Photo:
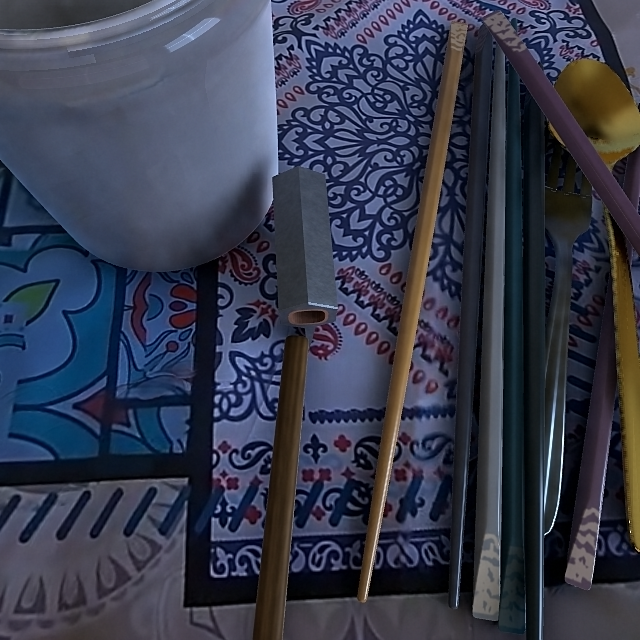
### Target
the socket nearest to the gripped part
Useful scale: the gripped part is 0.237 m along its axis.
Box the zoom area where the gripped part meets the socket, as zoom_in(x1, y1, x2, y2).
zoom_in(230, 310, 370, 450)
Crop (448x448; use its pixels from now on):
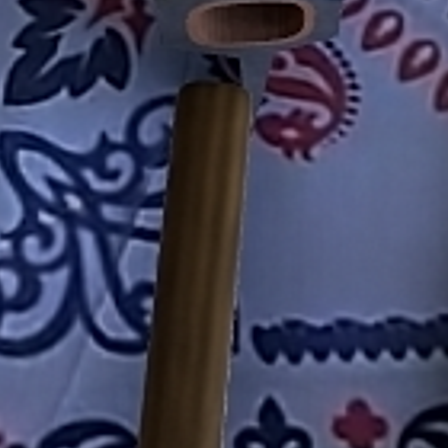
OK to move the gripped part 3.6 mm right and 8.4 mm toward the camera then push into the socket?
Not yet. Swing the gripped part's back end 8° right and 4° away from the camera, pivoting on its leading end. Then make that move, and guide it straight in.
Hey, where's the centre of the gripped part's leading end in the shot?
(215, 93)
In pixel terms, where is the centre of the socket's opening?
(250, 23)
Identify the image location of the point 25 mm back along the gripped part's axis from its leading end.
(189, 358)
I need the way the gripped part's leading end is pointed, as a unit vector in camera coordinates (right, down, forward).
[0.07, -0.90, 0.43]
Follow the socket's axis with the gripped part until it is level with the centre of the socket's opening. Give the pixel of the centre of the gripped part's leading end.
(213, 58)
